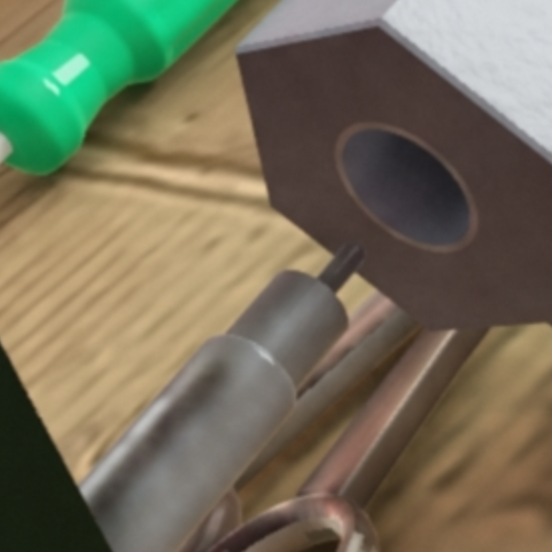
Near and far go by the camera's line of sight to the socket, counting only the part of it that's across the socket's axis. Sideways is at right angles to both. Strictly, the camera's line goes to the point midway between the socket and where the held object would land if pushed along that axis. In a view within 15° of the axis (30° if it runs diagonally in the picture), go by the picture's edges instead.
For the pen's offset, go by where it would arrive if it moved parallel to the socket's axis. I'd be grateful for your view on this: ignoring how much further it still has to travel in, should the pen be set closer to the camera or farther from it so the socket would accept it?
closer
